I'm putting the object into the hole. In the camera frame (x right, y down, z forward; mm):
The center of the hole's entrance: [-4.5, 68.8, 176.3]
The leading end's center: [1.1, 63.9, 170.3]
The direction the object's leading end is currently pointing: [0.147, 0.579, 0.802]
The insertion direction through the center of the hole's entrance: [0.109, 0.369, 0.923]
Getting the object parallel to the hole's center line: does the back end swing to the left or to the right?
Right

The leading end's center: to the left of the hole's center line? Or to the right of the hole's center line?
Right

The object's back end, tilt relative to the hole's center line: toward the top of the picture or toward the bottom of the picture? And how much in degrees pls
14 deg up

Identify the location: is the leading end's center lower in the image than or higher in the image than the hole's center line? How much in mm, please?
2.4 mm higher
